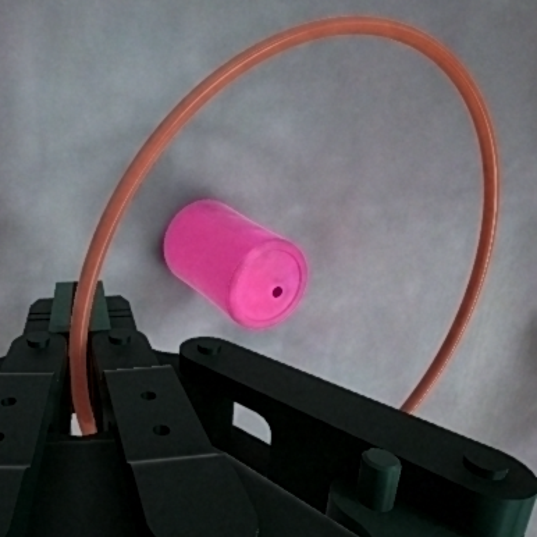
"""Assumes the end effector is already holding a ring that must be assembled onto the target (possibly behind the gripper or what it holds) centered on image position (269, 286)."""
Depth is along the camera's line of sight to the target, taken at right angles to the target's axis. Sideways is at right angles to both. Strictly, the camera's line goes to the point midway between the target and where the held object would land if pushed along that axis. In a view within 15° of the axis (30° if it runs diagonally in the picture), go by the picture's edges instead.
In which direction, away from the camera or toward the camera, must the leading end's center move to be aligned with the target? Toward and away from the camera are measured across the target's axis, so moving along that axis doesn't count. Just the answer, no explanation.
Toward
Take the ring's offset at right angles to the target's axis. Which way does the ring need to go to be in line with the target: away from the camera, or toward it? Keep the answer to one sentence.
It needs to go toward the camera.
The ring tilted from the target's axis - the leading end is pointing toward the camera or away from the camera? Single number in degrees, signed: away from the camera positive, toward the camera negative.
-5
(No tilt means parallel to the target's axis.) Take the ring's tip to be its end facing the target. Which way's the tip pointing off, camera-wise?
Toward the camera.
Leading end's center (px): (309, 305)
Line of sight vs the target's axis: 43 degrees
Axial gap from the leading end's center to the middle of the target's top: 0.0087 m
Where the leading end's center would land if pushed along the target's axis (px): (289, 294)
